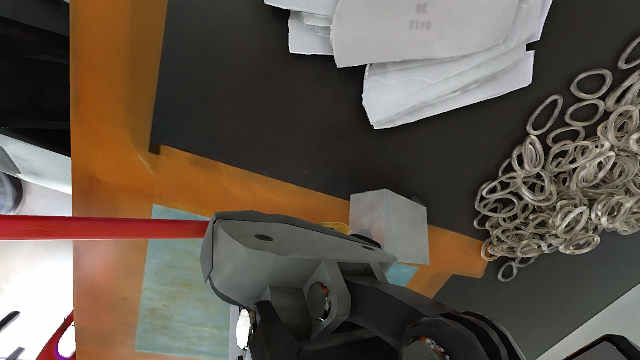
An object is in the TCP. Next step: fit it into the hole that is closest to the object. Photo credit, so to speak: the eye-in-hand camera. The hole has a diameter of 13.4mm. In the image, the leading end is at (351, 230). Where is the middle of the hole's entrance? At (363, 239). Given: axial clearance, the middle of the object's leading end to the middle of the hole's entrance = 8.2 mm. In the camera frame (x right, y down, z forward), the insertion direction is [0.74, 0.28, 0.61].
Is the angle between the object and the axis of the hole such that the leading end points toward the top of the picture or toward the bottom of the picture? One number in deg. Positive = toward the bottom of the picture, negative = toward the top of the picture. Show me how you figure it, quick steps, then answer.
Leading end at (351, 230)
50 mm back along its center line: (283, 229)
If it were straight, that would be at (284, 215)
The difference has a component of 14.2 px toward the bottom of the picture
At about 2.13 px/mm, that's 14.2 / 2.13 = 6.7 mm
Its tail end leans asin(6.7 / 50) = 8° that way, so its leading end points toward the top of the picture
Final answer: -8
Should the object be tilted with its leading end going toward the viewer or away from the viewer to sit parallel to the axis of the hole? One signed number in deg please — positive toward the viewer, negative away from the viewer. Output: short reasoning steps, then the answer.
If it were straight, the object would be seen about 41° from end-on
It's seen about 40° from end-on
Its tail end leans 41 - 40 = 1° toward the viewer, so its leading end points away from the viewer
Final answer: 1
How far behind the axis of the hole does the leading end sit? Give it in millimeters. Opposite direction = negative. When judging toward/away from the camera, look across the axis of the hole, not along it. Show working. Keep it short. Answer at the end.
Leading end at (351, 230), hole at (363, 239)
Gap along the axis ≈ 8.2 mm
Pushed straight in, it lands at (360, 232)
Its miss has a component of 5.0 px away from the viewer
Scale that way ≈ 1.27 px/mm
Offset = 5.0 / 1.27 = 3.9 mm
Final answer: 3.9
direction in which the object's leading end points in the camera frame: [0.74, 0.15, 0.65]
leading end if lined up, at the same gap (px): (355, 237)
